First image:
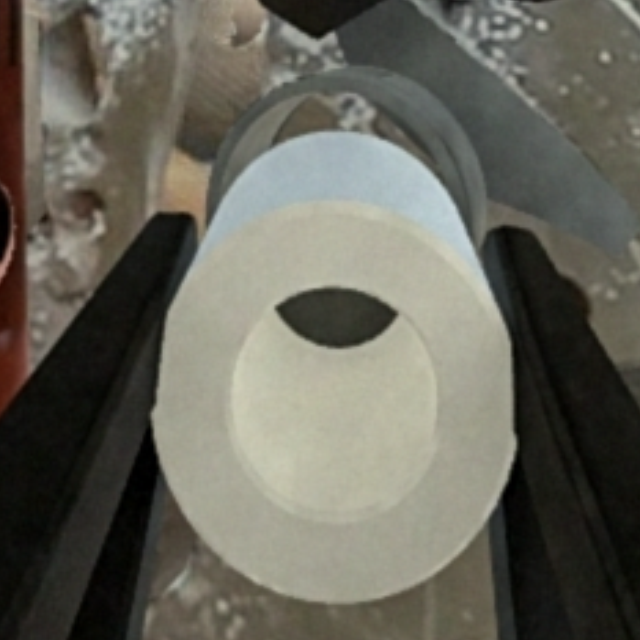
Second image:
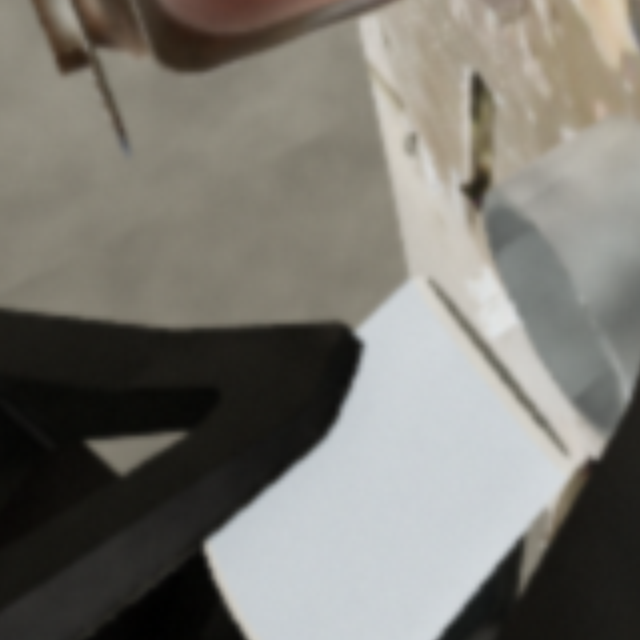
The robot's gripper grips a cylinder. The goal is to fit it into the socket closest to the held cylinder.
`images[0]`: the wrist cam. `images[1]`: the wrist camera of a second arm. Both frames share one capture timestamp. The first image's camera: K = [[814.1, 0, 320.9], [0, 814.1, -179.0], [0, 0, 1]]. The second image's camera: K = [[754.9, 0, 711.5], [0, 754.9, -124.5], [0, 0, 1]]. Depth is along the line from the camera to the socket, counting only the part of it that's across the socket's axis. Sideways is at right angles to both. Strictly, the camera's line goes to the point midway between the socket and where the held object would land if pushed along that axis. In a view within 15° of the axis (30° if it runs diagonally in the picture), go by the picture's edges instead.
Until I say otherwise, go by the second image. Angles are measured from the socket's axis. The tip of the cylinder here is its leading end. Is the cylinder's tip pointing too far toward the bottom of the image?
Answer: No
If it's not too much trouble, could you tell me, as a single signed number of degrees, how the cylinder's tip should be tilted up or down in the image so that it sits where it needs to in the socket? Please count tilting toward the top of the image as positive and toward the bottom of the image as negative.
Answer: -10.2°
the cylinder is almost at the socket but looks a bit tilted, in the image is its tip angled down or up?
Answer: its tip is angled up.
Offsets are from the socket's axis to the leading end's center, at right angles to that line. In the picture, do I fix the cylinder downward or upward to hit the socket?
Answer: Fix it upward in the picture.
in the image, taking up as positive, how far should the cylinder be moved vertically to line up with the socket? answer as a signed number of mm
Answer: +1.0 mm
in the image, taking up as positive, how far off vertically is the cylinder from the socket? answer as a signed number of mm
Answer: -1.0 mm
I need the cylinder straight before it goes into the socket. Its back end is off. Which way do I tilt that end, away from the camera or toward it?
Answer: Toward the camera.
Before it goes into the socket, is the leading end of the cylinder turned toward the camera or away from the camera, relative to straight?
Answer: toward
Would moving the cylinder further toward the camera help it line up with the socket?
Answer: Yes
